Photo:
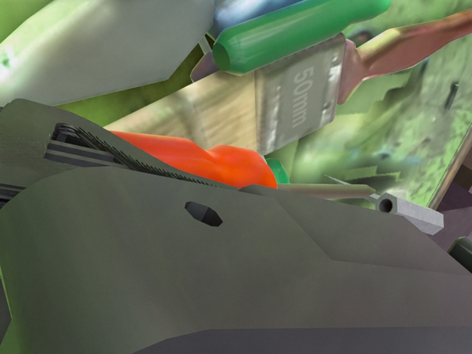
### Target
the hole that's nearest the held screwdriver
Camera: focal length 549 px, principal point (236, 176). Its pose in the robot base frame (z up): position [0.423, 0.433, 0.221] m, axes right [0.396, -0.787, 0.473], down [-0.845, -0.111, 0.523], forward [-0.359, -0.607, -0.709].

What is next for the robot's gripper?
Swing the held screwdriver's back end 9 degrees up in the image and 12 degrees away from the camera, pivoting on its leading end. Move the held screwdriver 5 mm down in the image and 1 mm toward the camera. Then guide it straight in.
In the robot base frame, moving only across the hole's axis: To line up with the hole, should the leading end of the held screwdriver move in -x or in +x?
-x
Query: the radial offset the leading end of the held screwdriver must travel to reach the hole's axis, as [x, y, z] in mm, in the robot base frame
[-4.1, 0.6, 2.8]
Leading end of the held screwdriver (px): (373, 191)
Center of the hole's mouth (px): (385, 206)
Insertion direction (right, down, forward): [0.73, 0.22, 0.65]
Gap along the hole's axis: 11 mm
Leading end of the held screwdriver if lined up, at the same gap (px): (372, 201)
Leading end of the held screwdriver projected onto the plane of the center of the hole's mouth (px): (386, 195)
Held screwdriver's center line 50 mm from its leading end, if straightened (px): (304, 165)
